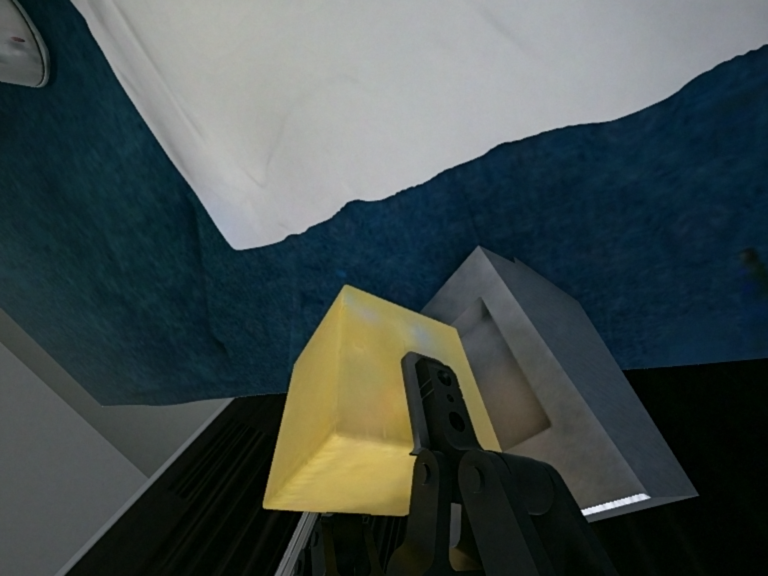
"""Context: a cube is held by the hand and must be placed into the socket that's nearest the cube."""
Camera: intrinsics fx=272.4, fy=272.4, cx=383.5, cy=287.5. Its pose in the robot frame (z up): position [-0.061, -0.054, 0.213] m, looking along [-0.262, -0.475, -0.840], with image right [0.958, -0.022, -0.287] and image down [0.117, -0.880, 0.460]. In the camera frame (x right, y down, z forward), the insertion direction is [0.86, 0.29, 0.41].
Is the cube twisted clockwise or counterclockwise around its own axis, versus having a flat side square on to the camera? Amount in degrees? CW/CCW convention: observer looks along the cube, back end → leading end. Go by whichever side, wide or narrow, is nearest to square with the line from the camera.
Counterclockwise, 32.5°
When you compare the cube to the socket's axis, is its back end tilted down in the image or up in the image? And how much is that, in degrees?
Up, 4.7°
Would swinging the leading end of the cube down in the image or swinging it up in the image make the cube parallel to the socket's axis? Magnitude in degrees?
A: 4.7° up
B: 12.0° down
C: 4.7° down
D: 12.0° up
A
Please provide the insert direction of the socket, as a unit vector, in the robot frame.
[0.75, -0.47, -0.46]
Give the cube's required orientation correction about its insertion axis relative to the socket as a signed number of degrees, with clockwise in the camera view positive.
1.6°
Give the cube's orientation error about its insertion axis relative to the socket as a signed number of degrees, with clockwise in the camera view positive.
-1.6°
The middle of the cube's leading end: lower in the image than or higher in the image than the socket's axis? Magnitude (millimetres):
Lower, 18.2 mm
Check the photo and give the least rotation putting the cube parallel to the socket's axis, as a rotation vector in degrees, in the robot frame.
[3, 3, 2]
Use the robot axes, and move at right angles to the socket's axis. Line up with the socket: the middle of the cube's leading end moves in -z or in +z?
-z
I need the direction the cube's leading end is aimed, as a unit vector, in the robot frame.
[0.76, -0.52, -0.39]
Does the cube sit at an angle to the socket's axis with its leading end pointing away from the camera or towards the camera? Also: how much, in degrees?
Towards, 0.5°
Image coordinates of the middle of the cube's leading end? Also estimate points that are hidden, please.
x=432, y=416
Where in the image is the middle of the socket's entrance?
x=460, y=385
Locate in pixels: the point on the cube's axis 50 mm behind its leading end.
x=348, y=396
